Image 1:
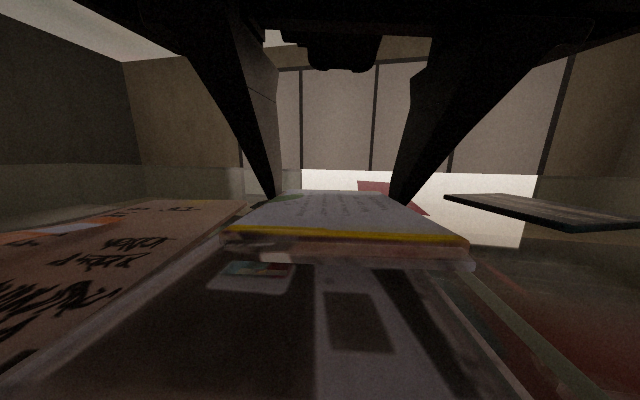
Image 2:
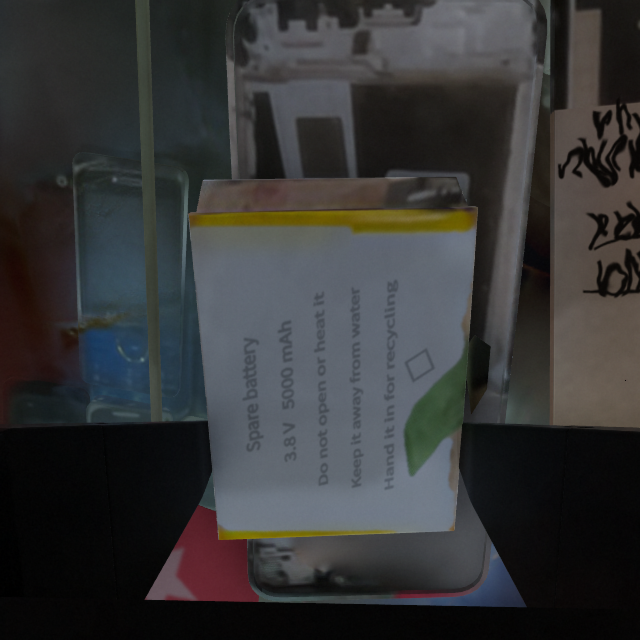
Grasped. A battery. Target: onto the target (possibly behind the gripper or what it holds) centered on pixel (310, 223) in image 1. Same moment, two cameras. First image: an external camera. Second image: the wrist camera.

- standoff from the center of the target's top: 3.2 mm
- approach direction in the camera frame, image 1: [-0.01, 0.97, 0.23]
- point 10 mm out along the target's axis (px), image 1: (310, 200)
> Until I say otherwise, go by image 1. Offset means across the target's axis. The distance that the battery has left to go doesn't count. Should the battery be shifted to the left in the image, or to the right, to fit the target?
It should be shifted to the left.
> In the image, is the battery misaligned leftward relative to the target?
No
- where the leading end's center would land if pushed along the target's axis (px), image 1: (334, 219)
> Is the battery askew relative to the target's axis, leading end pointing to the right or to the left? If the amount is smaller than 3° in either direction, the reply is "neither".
neither
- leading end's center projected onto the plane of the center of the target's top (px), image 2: (334, 366)
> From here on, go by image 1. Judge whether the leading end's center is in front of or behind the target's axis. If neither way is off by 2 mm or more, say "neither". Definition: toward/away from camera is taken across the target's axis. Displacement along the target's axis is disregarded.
behind
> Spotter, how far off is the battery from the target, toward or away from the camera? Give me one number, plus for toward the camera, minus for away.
-5.5 mm
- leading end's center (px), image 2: (334, 371)
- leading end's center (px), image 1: (335, 213)
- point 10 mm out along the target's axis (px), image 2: (382, 357)
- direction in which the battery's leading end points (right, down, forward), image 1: [-0.02, 0.98, 0.19]
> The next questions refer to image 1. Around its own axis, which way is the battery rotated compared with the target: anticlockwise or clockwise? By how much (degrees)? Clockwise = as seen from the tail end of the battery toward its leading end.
anticlockwise, 1°
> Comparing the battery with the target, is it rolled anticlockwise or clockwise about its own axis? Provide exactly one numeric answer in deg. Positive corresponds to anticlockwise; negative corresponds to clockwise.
1
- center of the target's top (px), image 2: (377, 343)
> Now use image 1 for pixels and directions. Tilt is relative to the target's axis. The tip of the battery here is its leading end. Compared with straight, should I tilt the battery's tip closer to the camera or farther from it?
Farther from the camera.
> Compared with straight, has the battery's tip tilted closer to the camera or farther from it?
Closer to the camera.
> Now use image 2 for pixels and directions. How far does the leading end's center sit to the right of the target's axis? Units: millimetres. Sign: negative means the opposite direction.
-11.5
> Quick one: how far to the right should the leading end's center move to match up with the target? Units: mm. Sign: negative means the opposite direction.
11.5
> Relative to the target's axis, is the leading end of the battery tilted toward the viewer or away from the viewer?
toward
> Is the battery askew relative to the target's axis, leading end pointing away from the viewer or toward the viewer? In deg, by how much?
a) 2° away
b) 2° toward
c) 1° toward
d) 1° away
b
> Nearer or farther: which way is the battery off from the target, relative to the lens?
Farther
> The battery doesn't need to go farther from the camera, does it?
No, it doesn't.
